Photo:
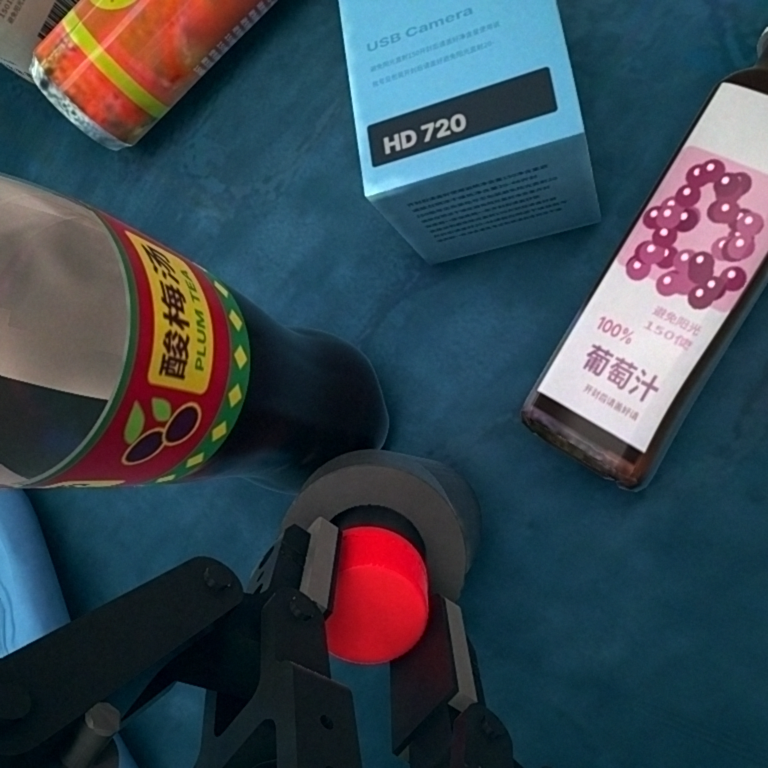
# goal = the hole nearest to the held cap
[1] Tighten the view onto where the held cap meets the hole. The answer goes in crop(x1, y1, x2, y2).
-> crop(280, 480, 490, 690)
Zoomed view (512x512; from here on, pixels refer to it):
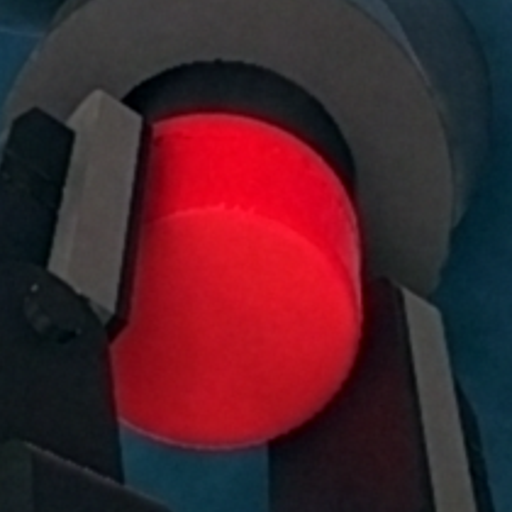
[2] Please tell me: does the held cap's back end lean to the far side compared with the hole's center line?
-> Yes
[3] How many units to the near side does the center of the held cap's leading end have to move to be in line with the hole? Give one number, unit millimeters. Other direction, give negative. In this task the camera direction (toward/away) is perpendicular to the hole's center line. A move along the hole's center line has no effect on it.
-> 1.7
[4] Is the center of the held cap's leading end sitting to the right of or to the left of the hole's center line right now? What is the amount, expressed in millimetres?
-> Left, 0.4 mm
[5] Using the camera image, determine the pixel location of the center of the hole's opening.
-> (221, 196)
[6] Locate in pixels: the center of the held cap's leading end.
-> (215, 239)
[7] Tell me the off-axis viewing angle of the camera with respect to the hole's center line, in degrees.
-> 15.8°
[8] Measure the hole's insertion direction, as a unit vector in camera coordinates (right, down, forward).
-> [-0.01, -0.04, 1.00]
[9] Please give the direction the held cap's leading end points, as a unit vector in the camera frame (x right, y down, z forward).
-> [0.02, -0.31, 0.95]
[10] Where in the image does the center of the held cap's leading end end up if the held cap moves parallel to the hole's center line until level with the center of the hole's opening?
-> (216, 210)
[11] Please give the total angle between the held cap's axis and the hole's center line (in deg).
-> 15.9°
